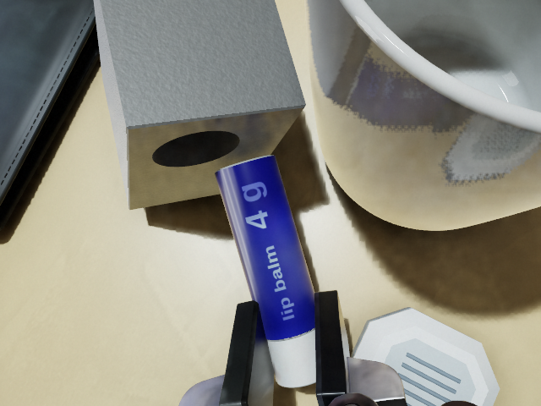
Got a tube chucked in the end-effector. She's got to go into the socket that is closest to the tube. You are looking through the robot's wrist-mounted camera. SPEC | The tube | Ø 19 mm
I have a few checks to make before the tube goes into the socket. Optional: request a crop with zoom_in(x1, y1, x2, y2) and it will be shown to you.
zoom_in(110, 70, 410, 370)
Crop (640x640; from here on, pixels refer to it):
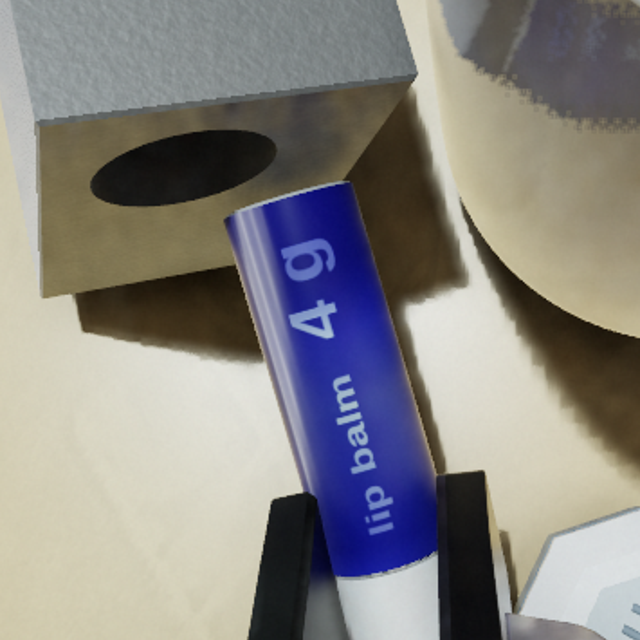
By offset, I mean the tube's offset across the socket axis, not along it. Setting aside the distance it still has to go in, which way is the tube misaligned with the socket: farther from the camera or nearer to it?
Farther
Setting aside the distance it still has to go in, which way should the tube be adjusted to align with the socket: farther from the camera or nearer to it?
Nearer
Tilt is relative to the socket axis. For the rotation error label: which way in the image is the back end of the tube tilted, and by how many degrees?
Right, 2.2°
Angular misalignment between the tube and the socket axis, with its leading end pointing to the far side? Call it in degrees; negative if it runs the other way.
-13.8
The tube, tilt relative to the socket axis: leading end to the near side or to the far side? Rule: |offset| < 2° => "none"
Near side
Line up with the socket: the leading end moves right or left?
Left
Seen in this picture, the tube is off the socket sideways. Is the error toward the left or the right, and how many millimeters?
Toward the right, 12.5 mm
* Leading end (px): (287, 198)
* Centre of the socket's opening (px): (185, 170)
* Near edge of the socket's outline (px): (171, 136)
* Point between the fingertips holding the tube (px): (389, 534)
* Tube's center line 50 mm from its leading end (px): (385, 535)
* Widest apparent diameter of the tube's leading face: 134 px
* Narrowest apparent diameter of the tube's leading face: 9 px
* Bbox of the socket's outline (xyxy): [90, 129, 276, 206]
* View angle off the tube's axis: 86.3°
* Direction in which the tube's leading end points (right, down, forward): [-0.28, -0.96, -0.03]
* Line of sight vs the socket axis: 69.5°
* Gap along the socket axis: 3.9 mm
